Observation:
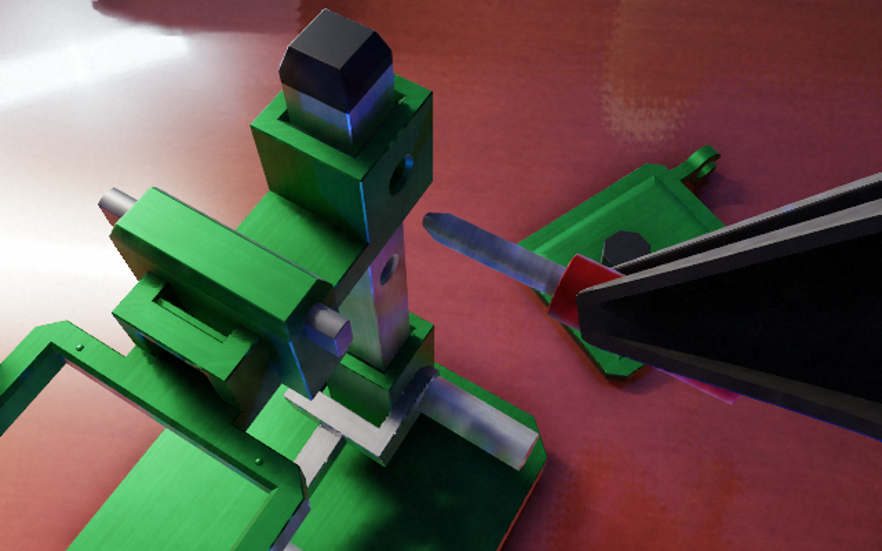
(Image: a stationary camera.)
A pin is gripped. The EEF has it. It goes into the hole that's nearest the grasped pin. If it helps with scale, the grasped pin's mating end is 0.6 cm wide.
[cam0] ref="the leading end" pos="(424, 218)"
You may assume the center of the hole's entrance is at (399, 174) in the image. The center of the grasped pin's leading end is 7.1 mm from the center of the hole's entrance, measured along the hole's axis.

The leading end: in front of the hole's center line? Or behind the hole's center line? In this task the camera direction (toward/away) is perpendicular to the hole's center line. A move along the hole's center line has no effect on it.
Behind
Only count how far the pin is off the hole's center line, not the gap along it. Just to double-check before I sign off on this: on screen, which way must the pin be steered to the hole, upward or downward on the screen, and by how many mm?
Upward, 5 mm
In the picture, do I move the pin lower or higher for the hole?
Move it higher in the picture.
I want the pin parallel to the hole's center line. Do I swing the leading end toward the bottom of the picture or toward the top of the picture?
Up
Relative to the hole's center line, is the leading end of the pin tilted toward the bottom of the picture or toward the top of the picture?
Down
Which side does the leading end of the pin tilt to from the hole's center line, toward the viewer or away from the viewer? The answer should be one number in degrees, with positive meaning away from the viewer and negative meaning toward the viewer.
-1.6
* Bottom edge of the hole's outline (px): (391, 191)
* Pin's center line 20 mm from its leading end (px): (517, 262)
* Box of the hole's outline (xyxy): [390, 158, 409, 191]
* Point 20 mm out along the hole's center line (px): (491, 221)
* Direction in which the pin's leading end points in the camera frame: [-0.88, -0.43, 0.22]
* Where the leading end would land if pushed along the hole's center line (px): (393, 202)
